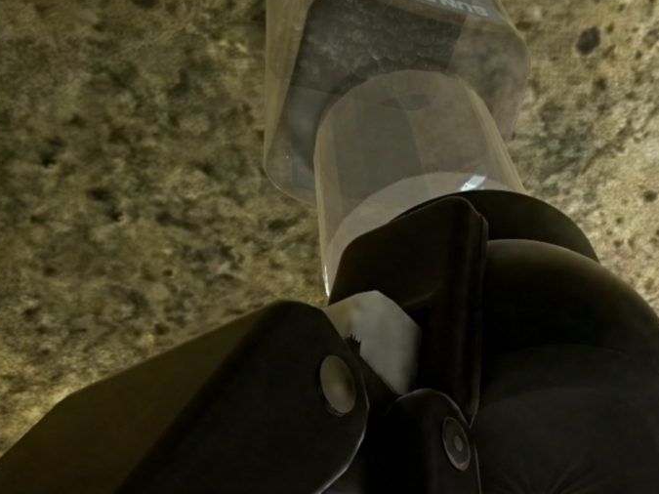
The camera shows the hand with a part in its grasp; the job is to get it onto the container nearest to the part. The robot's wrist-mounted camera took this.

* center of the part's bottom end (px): (470,309)
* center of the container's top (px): (436,265)
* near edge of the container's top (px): (411,175)
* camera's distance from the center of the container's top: 16.4 cm
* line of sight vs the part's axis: 38°
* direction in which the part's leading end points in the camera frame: [-0.22, -0.39, 0.89]
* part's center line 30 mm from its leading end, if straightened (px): (511,450)
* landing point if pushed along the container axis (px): (456,259)

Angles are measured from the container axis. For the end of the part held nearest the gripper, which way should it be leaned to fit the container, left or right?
left

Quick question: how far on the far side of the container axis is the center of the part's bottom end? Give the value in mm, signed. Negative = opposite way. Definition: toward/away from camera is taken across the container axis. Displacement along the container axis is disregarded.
-0.1

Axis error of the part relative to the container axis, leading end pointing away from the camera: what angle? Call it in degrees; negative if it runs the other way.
6

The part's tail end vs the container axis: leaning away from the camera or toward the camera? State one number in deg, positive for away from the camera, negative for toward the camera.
-6
